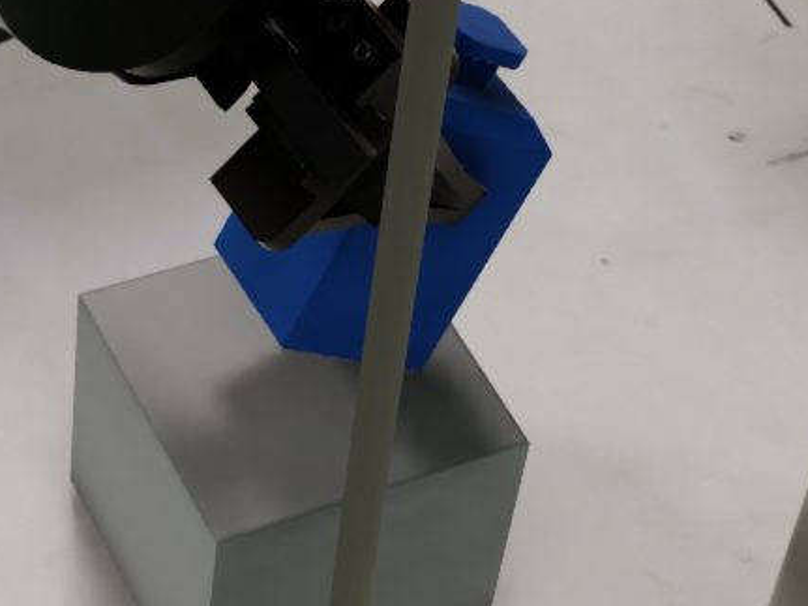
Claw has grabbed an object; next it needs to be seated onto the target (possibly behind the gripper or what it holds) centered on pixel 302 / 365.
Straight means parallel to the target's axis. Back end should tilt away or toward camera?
toward
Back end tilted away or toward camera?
away
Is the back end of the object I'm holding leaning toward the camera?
No.
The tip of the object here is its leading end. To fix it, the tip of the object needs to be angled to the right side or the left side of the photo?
It needs to be angled to the right side.
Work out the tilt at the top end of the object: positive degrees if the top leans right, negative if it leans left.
+20°
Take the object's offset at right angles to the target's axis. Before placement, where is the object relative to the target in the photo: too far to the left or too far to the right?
It's too far to the right.
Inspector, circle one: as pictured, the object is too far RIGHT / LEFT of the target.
Right
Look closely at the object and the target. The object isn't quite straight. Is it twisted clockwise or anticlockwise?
clockwise
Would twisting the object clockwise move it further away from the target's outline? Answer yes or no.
Yes
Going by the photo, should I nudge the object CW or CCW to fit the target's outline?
Nudge it 4° CCW.
